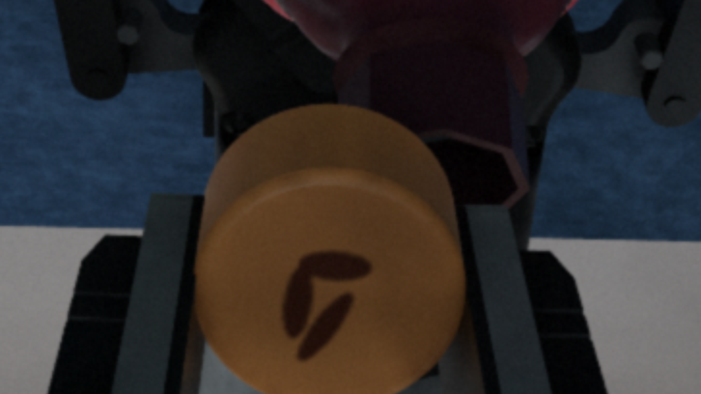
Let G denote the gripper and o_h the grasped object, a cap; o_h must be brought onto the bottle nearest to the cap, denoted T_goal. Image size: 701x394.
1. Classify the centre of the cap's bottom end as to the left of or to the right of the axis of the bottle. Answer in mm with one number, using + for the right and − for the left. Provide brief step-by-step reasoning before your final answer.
Leading end at (328, 218), bottle at (433, 184)
Gap along the axis ≈ 10.6 mm
Pushed straight on, it lands at (330, 145)
Its miss has a component of 102.7 px to the left
Scale that way ≈ 7.86 px/mm
Offset = 102.7 / 7.86 = 13.1 mm
Answer: -13.1
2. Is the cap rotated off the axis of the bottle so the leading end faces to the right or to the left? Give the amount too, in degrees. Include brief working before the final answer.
Leading end at (328, 218)
10 mm back along its center line: (328, 260)
If it were straight, that would be at (326, 293)
The difference has a component of 3.8 px to the right
At about 8.72 px/mm, that's 3.8 / 8.72 = 0.4 mm
Its tail end leans asin(0.4 / 10) = 2° that way, so its leading end points to the left
Answer: 2° left
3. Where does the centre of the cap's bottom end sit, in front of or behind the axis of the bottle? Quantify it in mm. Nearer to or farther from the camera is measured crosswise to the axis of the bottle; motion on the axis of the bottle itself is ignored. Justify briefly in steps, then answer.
Leading end at (328, 218), bottle at (433, 184)
Gap along the axis ≈ 10.6 mm
Pushed straight on, it lands at (330, 145)
Its miss has a component of 38.7 px toward the viewer
Scale that way ≈ 4.38 px/mm
Offset = 38.7 / 4.38 = 8.8 mm
Answer: 8.8 mm in front
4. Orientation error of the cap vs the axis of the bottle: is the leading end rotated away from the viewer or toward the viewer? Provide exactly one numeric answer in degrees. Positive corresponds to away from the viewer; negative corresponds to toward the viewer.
+30
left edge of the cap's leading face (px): (202, 220)
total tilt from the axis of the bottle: 31°
